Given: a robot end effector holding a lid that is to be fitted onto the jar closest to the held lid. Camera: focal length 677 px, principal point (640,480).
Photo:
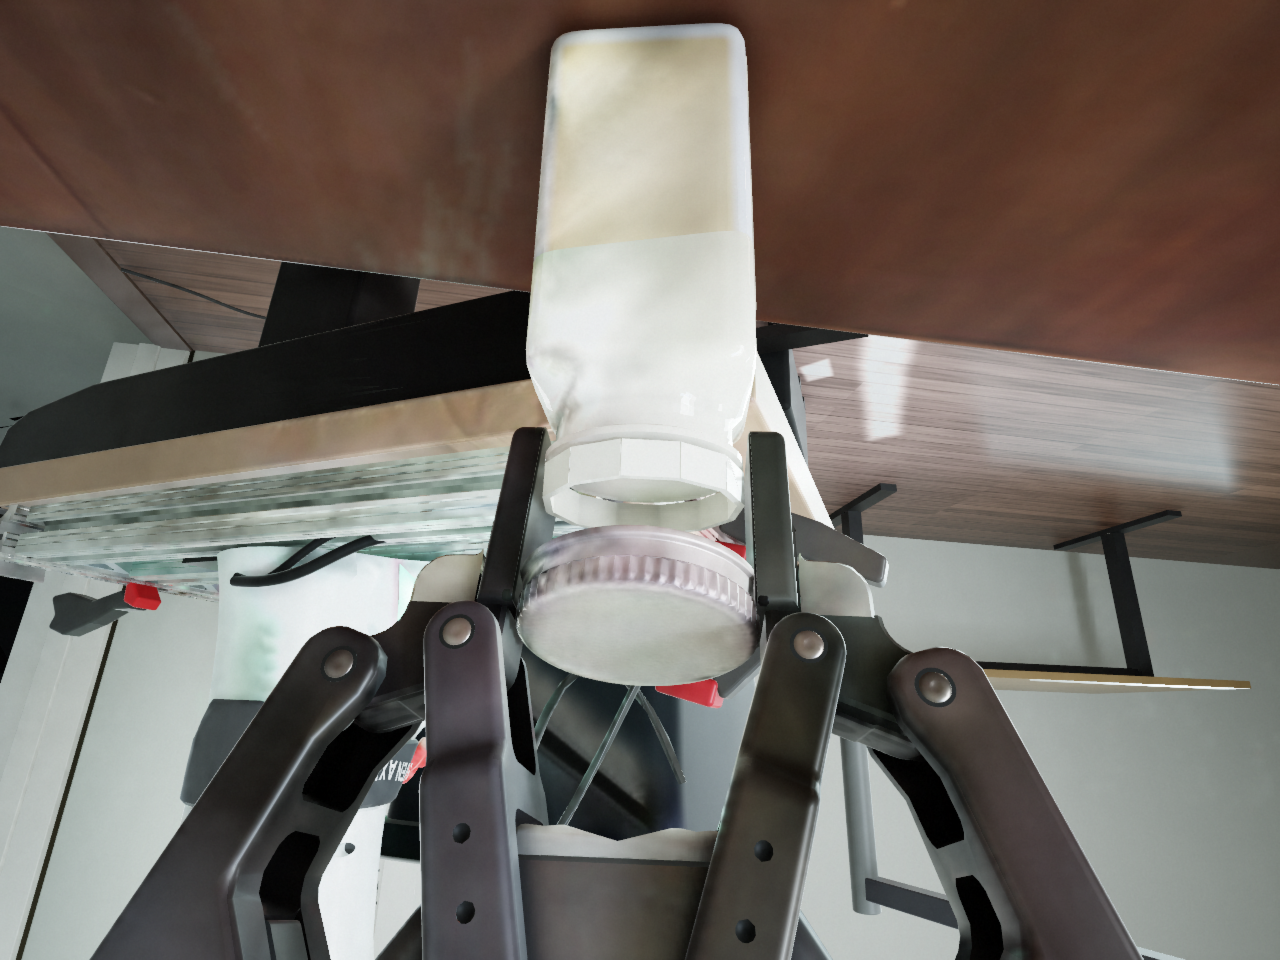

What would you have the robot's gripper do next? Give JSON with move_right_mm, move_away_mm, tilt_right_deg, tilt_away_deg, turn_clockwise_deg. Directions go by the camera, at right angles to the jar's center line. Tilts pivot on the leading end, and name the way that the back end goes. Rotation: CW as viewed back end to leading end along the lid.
{"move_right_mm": 0.1, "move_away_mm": -0.1, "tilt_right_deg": 1, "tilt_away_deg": 18, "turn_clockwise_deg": 0}
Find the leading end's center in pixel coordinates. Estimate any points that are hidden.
(639,590)
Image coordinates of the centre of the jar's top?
(642,509)
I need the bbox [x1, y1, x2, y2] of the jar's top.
[542, 475, 743, 534]
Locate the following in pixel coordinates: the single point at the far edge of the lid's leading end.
(637,641)
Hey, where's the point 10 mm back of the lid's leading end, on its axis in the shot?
(636,641)
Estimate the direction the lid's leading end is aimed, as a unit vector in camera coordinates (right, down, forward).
[0.05, -0.79, 0.61]
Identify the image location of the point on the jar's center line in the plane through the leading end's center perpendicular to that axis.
(640,590)
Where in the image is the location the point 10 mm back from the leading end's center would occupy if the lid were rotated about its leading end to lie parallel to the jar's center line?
(637,646)
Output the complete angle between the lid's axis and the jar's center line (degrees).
18
